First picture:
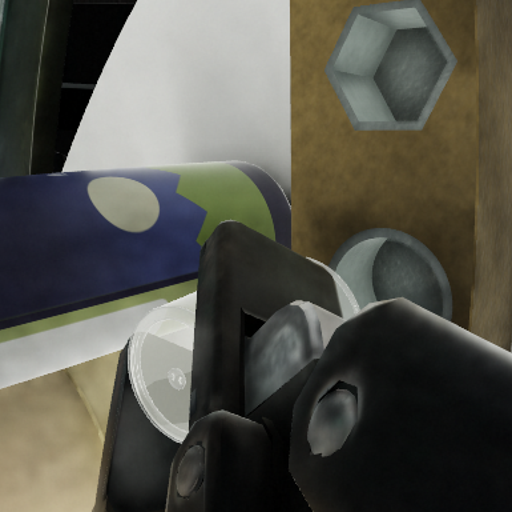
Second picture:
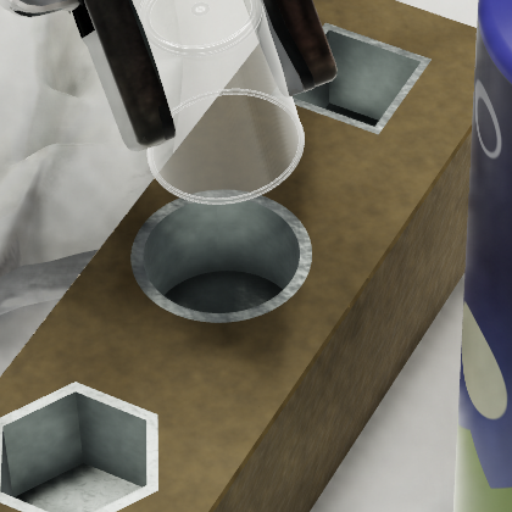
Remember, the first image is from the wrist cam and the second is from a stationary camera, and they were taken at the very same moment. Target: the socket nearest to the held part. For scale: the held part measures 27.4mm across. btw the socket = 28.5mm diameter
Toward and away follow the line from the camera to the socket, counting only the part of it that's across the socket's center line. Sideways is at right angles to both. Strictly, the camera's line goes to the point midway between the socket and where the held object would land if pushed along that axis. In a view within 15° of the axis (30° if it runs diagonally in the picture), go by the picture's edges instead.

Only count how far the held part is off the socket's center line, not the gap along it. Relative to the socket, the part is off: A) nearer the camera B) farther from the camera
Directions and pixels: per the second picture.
A
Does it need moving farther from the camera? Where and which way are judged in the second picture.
Yes.
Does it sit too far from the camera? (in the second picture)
No.
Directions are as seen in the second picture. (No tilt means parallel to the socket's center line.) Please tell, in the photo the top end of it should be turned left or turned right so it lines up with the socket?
right
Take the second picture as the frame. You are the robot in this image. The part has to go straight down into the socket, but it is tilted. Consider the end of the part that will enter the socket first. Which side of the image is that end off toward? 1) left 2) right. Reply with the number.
2
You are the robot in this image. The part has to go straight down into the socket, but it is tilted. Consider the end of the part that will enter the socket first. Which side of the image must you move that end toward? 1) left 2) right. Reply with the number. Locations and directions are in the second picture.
1
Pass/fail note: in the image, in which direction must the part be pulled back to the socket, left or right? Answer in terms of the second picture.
Left
